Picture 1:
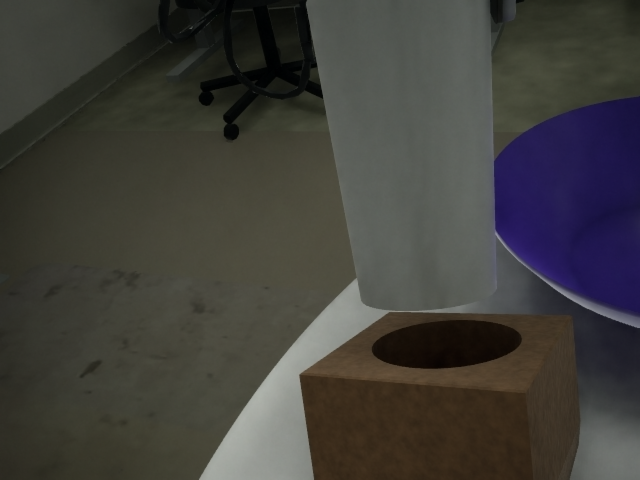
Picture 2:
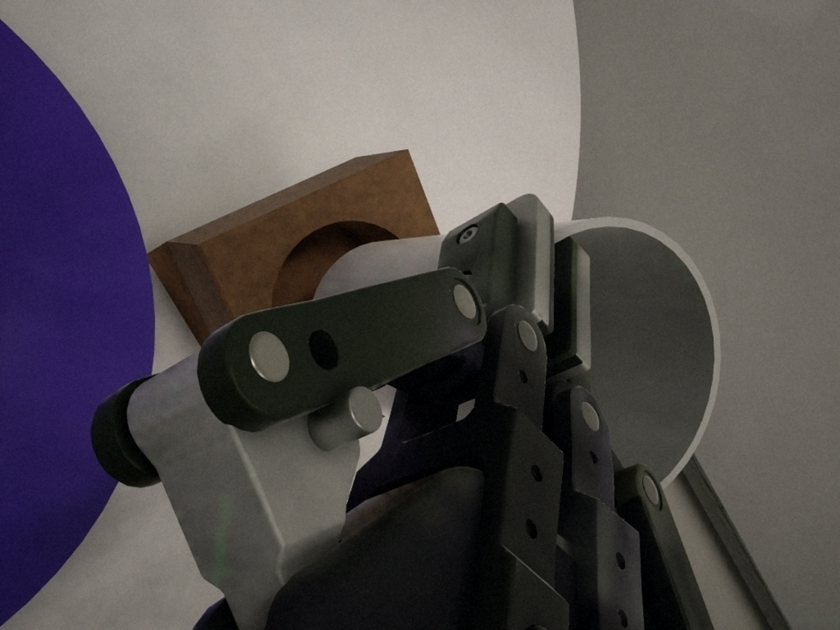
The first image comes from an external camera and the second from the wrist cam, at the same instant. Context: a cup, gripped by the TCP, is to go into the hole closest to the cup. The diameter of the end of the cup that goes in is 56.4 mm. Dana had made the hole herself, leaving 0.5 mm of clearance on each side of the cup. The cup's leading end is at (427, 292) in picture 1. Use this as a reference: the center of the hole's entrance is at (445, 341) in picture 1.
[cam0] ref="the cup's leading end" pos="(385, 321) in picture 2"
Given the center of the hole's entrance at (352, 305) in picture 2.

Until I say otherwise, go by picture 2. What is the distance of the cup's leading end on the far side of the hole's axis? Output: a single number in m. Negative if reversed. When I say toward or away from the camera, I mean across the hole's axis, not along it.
+0.004
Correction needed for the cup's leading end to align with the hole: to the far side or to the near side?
Near side
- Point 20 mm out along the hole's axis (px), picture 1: (439, 292)
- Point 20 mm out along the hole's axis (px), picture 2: (376, 310)
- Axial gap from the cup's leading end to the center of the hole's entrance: 0.020 m
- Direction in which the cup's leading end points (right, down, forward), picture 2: [-0.46, -0.09, 0.89]
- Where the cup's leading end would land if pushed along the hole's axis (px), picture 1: (433, 342)
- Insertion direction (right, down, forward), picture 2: [-0.46, -0.09, 0.88]
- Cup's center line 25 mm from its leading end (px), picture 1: (420, 228)
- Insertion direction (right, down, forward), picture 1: [0.13, 0.98, 0.14]
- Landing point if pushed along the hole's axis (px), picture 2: (360, 315)
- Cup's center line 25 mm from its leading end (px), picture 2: (420, 329)
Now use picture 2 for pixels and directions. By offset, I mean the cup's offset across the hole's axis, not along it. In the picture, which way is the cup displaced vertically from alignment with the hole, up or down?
Down
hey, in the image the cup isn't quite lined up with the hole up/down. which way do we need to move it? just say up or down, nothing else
up
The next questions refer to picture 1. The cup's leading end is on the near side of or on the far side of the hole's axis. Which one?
Far side
